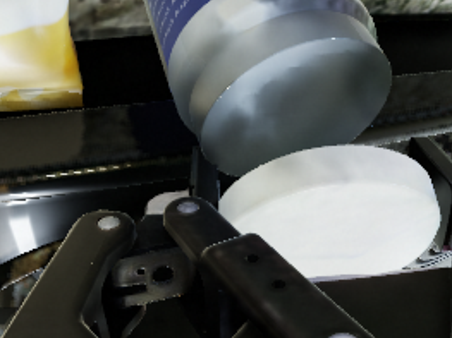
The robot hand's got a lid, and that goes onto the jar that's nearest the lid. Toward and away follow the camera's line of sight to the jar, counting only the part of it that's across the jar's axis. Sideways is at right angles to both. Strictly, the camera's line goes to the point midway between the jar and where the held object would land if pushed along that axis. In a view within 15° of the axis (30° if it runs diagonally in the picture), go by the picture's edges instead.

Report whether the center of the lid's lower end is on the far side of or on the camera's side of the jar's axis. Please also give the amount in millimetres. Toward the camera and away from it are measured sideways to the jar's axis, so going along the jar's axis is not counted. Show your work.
Leading end at (325, 216), jar at (301, 118)
Gap along the axis ≈ 20.6 mm
Pushed straight on, it lands at (299, 161)
Its miss has a component of 38.0 px away from the camera
Scale that way ≈ 1.7 px/mm
Offset = 38.0 / 1.7 = 22.4 mm
Answer: 22.4 mm to the far side

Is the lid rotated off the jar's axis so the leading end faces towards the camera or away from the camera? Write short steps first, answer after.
Leading end at (325, 216)
10 mm back along its center line: (330, 245)
If it were straight, that would be at (338, 245)
The difference has a component of 2.0 px towards the camera
At about 1.09 px/mm, that's 2.0 / 1.09 = 1.8 mm
Its rear end leans asin(1.8 / 10) = 10° that way, so its leading end points away from the camera
Answer: away
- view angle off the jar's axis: 57°
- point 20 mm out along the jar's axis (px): (330, 176)
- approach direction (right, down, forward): [-0.30, -0.74, 0.60]
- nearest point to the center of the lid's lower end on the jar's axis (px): (331, 178)
